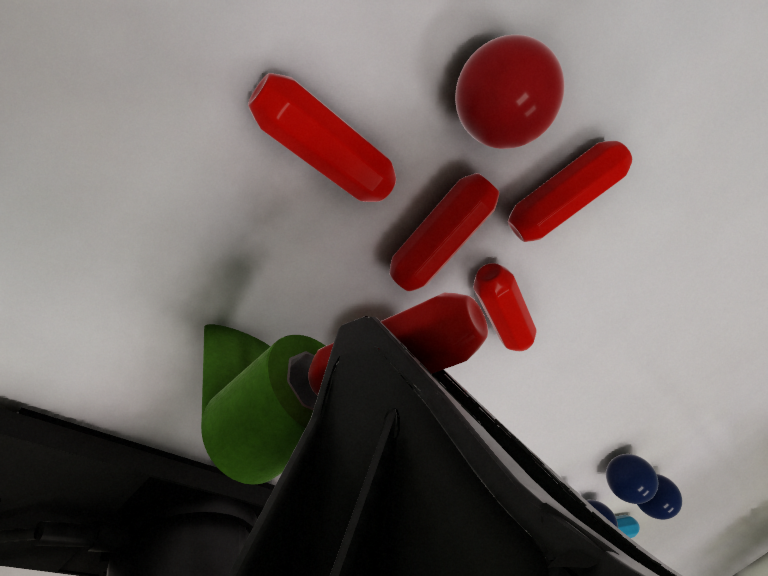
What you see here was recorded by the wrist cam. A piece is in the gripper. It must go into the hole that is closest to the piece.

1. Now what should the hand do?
Swing the piece's back end 12° up in the image, pivoting on its leading end. Shift the piece 1 mm up in the image. Then slide it straight in.
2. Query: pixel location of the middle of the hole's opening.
[315, 382]
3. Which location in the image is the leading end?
[321, 380]
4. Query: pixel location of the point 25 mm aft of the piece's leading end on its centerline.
[388, 352]
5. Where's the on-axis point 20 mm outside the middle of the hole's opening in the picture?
[360, 347]
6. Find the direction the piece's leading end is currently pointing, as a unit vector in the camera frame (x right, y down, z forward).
[-0.79, 0.39, 0.48]
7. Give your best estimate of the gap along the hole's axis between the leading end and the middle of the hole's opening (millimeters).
2 mm
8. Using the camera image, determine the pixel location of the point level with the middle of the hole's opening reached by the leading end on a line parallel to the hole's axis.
[317, 383]
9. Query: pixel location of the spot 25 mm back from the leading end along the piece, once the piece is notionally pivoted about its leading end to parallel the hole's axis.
[379, 335]
